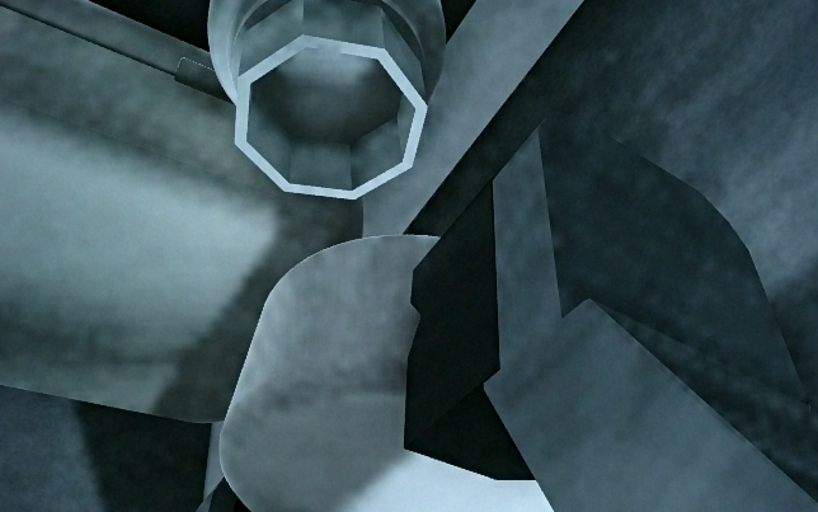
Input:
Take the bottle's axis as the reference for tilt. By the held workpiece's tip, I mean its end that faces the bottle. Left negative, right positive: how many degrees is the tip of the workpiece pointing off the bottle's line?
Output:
11°
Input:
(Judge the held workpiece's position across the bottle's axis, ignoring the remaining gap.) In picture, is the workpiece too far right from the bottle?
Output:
Yes
